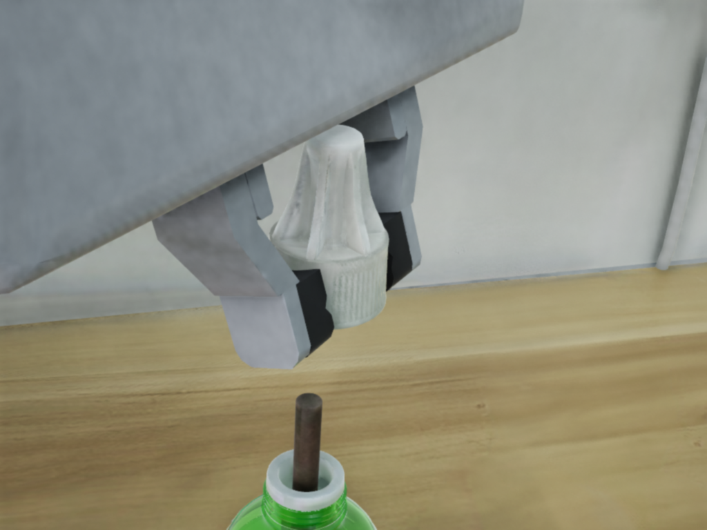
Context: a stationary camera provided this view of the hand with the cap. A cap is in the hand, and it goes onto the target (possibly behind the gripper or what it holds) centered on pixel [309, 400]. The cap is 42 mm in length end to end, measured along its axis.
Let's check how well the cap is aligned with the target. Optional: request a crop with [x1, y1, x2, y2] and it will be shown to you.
[160, 190, 450, 480]
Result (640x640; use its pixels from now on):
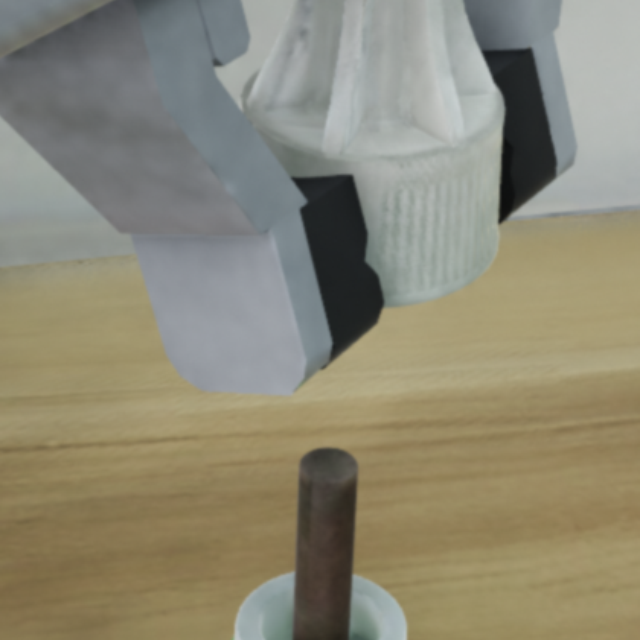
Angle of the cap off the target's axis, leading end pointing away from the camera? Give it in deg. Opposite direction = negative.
0
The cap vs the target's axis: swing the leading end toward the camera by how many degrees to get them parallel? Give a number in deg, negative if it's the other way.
0
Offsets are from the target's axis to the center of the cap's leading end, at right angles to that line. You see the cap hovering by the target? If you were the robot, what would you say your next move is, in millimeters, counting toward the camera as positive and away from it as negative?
-1 mm
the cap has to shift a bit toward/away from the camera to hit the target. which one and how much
away, 1 mm
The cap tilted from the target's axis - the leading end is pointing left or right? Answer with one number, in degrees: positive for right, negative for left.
0
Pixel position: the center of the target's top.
(328, 463)
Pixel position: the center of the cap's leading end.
(365, 239)
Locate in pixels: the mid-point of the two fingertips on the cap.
(396, 285)
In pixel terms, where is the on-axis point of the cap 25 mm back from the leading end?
(376, 30)
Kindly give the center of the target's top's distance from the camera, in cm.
25.5 cm
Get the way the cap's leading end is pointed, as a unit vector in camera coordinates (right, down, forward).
[-0.06, 0.88, 0.48]
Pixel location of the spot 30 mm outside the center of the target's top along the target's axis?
(339, 242)
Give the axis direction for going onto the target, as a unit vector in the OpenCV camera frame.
[-0.06, 0.87, 0.48]
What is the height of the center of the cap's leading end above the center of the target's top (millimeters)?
31 mm
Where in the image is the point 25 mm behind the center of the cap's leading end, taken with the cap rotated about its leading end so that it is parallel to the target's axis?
(376, 31)
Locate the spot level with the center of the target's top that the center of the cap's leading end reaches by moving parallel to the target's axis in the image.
(352, 471)
